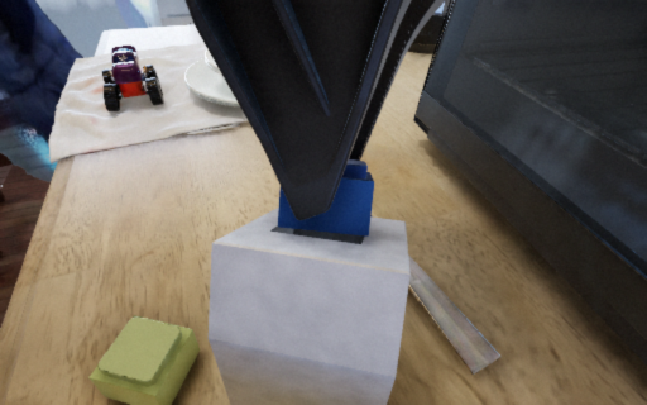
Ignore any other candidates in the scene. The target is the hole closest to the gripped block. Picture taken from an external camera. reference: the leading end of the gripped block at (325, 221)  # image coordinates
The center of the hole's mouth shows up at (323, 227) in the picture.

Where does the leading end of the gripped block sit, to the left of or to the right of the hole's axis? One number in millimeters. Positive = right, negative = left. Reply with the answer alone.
1

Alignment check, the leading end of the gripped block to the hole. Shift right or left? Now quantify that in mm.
1 mm left

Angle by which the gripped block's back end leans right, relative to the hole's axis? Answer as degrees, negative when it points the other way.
-0.5

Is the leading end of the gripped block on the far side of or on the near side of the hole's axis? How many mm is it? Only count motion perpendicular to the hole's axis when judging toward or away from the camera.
0 mm

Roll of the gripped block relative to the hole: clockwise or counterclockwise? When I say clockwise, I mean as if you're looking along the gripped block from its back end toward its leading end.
Counterclockwise

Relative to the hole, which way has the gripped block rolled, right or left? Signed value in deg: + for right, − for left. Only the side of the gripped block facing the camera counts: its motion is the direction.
7.0
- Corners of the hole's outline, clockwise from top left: (269, 231), (294, 213), (369, 224), (361, 244)
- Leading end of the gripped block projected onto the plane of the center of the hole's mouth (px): (325, 227)
